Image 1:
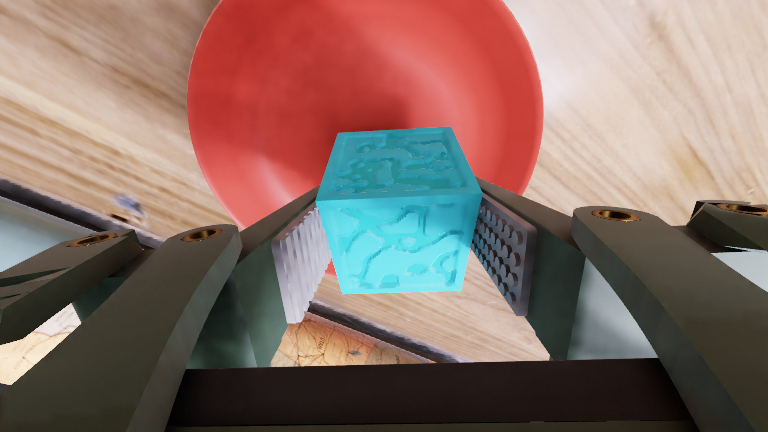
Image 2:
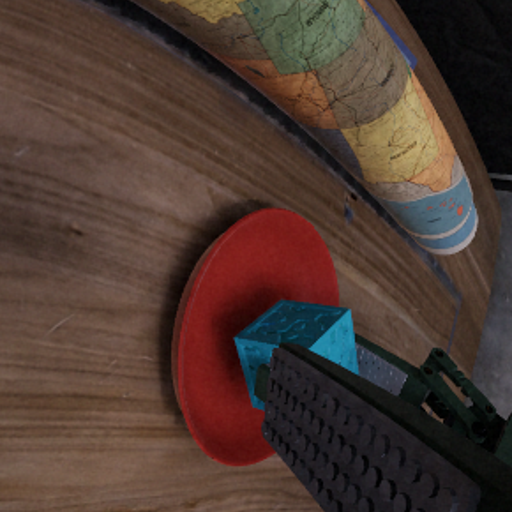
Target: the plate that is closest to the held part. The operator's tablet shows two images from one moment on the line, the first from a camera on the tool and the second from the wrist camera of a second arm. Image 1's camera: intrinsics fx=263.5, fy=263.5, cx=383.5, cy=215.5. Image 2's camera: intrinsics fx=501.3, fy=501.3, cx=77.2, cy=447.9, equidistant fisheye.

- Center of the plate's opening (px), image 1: (368, 172)
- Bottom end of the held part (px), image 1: (395, 177)
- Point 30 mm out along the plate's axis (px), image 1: (365, 205)
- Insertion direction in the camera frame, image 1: [-0.01, -0.60, 0.80]
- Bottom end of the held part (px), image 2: (267, 352)
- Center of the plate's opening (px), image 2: (275, 342)
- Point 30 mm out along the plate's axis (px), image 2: (313, 353)
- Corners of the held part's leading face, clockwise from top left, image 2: (233, 337), (281, 299), (295, 366), (252, 407)
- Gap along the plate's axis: 4 mm
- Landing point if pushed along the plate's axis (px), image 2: (262, 351)
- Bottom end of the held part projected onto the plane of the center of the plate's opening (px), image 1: (395, 173)
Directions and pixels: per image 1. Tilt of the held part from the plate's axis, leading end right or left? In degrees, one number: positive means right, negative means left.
1
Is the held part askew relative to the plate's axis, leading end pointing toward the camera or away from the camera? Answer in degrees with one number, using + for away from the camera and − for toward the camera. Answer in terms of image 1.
-4
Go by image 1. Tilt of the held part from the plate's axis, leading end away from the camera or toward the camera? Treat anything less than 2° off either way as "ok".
Toward
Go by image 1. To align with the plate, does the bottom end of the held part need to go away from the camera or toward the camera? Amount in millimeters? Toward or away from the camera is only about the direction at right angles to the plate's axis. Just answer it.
0 mm
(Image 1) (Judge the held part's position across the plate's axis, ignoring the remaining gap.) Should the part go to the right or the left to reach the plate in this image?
The left
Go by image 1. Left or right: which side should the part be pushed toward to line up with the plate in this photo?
left
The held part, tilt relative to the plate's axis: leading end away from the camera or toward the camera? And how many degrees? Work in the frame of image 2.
Away, 2°
